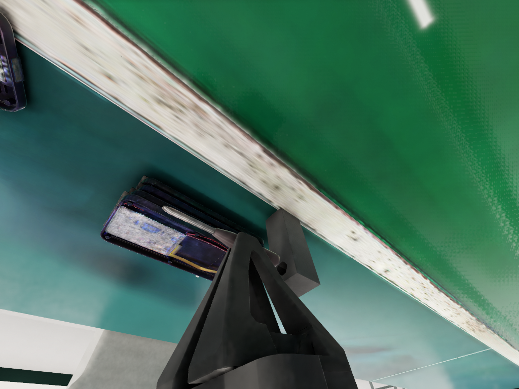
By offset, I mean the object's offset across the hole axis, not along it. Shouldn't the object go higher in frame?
No
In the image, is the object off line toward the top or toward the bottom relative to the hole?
Toward the top
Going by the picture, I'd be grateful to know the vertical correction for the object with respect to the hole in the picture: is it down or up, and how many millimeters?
Down, 3.3 mm
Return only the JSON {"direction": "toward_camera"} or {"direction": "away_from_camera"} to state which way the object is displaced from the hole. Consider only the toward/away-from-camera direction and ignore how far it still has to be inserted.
{"direction": "toward_camera"}
